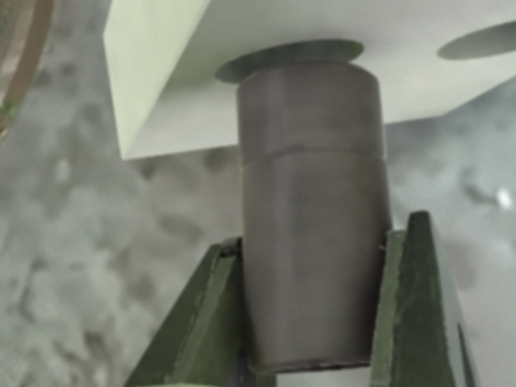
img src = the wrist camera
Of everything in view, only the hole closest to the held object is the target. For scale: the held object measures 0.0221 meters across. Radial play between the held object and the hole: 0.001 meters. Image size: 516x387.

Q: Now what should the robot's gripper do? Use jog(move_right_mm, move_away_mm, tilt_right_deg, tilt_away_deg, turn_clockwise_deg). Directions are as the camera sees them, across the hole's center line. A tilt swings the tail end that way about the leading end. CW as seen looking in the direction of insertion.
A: jog(-2.1, 2.3, 7, 8, 0)
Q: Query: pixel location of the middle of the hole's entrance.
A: (290, 63)
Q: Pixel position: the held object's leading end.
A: (307, 83)
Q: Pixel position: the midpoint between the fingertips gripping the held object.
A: (327, 253)
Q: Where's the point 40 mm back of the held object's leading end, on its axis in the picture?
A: (326, 350)
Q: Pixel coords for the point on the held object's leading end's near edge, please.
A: (304, 57)
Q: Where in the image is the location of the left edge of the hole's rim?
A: (214, 77)
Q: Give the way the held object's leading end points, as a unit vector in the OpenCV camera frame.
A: [-0.08, -0.94, 0.33]
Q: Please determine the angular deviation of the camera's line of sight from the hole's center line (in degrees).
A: 76 degrees
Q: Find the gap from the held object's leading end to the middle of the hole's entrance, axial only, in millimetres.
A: 4.3 mm
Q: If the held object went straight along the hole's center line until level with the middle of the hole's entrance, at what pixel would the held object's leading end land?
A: (302, 57)
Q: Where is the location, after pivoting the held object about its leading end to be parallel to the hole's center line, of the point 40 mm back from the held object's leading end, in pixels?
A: (358, 345)
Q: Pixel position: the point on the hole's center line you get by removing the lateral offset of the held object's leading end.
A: (295, 89)
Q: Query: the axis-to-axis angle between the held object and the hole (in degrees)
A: 10 degrees
